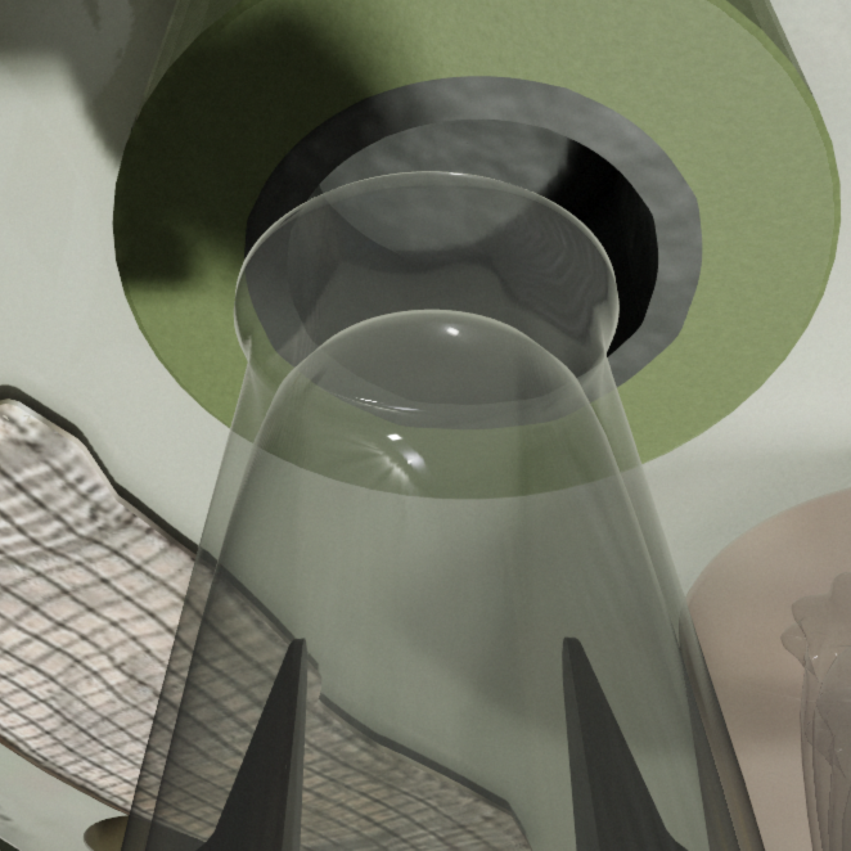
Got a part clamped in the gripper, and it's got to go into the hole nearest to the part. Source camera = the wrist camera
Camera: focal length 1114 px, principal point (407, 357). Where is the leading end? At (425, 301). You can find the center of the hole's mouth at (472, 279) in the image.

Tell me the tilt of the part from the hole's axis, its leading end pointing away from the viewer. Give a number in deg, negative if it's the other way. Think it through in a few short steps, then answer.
If it were straight, the part would be seen about 41° from end-on
It's seen about 49° from end-on
Its tail end leans 49 - 41 = 8° away from the viewer, so its leading end points toward the viewer
Answer: -8

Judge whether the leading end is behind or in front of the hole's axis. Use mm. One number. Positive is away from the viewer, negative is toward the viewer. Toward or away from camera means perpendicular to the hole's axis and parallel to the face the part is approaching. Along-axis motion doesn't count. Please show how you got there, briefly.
Leading end at (425, 301), hole at (472, 279)
Gap along the axis ≈ 11.4 mm
Pushed straight in, it lands at (426, 254)
Its miss has a component of 26.5 px toward the viewer
Scale that way ≈ 4.8 px/mm
Offset = 26.5 / 4.8 = 5.5 mm
Answer: -5.5

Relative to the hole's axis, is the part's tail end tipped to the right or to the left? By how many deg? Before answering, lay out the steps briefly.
Leading end at (425, 301)
50 mm back along its center line: (433, 607)
If it were straight, that would be at (423, 578)
The difference has a component of 8.4 px to the right
At about 8.2 px/mm, that's 8.4 / 8.2 = 1.0 mm
Its tail end leans asin(1.0 / 50) = 1° that way, so its leading end points to the left
Answer: 1 deg right

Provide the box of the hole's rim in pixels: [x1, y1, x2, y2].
[287, 119, 658, 404]

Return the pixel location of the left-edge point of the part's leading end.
(243, 307)

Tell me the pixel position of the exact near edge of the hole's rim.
(472, 118)

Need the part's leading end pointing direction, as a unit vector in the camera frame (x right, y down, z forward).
[-0.01, -0.79, 0.61]

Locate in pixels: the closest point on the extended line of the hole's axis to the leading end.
(473, 327)
